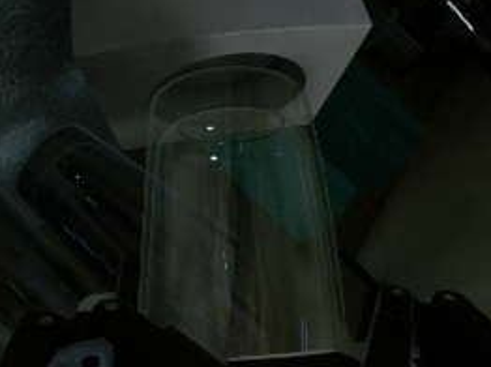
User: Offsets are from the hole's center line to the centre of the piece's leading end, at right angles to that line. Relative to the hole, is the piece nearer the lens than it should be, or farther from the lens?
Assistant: Nearer
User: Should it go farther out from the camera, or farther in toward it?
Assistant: Farther out from the camera, 6 mm.
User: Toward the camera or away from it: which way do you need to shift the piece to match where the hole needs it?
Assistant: Away
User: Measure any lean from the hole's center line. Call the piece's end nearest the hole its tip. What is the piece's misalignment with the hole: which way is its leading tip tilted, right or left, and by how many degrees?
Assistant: Right, 7 degrees
